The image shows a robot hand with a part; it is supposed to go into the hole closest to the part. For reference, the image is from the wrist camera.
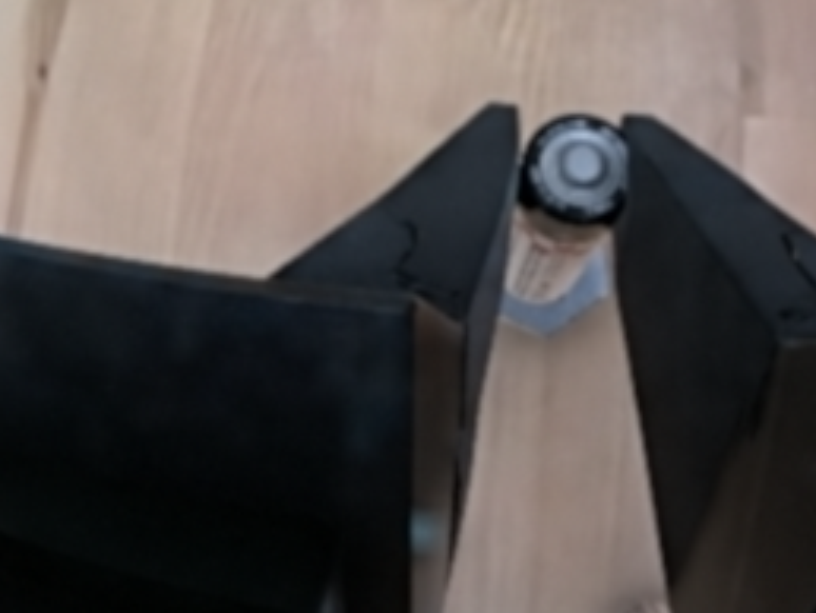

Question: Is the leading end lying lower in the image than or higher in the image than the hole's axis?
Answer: Lower
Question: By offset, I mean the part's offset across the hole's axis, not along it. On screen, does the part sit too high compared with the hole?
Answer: No
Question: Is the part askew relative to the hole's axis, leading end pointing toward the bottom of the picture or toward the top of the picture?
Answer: Down
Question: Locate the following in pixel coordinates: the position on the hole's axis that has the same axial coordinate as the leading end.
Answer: (545,249)
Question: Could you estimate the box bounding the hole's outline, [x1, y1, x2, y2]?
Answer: [498, 221, 582, 304]
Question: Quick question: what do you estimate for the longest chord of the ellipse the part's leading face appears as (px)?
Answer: 83 px
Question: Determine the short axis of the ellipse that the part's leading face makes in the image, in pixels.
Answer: 79 px
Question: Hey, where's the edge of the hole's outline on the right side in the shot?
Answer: (582,261)
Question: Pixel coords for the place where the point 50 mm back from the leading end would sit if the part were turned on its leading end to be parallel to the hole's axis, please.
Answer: (551,225)
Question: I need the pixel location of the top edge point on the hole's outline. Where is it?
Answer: (539,220)
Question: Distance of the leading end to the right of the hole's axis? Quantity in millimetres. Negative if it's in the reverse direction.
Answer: -1.6
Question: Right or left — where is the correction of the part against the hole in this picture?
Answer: Right
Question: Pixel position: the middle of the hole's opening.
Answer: (540,262)
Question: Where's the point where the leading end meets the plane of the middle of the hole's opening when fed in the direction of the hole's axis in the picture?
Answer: (532,274)
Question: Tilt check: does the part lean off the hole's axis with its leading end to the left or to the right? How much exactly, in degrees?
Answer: Left, 4.4 degrees
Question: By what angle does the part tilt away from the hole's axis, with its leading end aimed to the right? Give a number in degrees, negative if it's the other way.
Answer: -4.4
